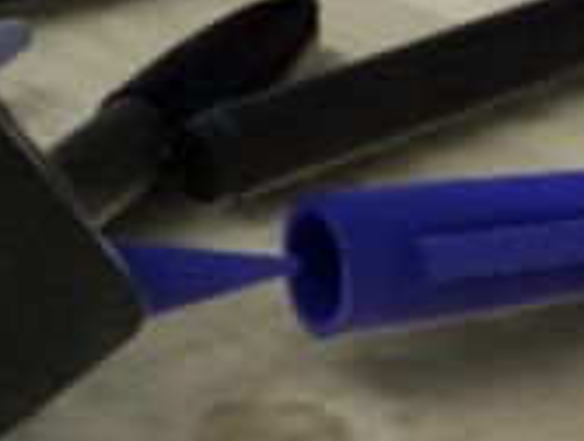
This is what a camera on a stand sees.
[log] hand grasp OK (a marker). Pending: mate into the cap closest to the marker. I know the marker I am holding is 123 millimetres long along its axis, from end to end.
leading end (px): [299, 264]
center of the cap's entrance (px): [315, 267]
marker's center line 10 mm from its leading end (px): [173, 278]
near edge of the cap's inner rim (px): [342, 264]
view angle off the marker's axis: 71°
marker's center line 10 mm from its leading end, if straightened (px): [179, 279]
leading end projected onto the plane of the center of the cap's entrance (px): [351, 258]
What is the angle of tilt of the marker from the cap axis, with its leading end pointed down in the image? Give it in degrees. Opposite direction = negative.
1
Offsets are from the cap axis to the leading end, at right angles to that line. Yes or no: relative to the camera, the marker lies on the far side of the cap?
No
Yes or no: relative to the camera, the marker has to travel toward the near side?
No
